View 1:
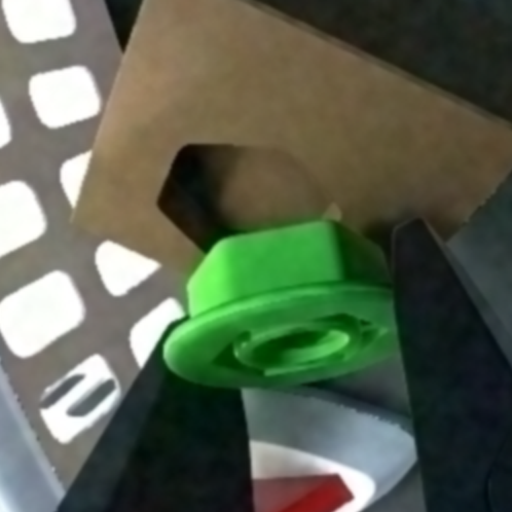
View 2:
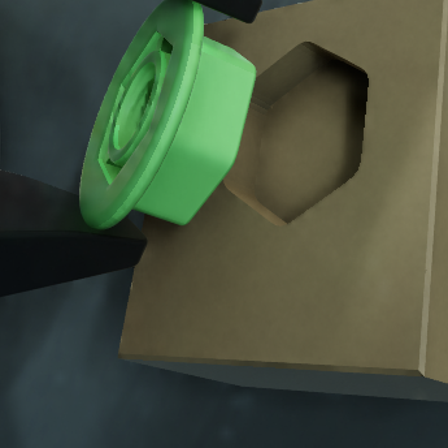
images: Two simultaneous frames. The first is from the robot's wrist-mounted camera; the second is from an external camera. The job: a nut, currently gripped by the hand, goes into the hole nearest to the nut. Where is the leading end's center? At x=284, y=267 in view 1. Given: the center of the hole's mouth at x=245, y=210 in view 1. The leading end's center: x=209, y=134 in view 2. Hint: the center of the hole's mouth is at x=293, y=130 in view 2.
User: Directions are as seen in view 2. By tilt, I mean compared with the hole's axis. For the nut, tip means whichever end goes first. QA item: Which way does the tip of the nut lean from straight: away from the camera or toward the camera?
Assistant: The tip leans 22° toward the camera.
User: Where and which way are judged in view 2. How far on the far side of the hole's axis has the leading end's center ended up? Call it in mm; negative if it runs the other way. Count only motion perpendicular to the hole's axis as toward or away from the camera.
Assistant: 4.6
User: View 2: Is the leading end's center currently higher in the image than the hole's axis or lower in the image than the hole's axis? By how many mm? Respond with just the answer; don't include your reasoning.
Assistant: lower, 5.9 mm
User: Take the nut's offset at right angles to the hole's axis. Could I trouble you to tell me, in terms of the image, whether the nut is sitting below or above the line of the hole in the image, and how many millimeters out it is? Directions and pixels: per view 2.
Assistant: Below, 5.9 mm
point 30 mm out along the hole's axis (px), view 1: x=197, y=383
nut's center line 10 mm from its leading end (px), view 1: x=297, y=334
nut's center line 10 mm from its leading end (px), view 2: x=146, y=110
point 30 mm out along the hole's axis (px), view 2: x=148, y=54
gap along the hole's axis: 10.3 mm
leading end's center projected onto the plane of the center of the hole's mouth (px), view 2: x=255, y=156
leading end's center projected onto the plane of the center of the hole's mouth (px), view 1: x=295, y=214
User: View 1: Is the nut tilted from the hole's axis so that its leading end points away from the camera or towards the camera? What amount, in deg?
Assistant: towards, 11 deg
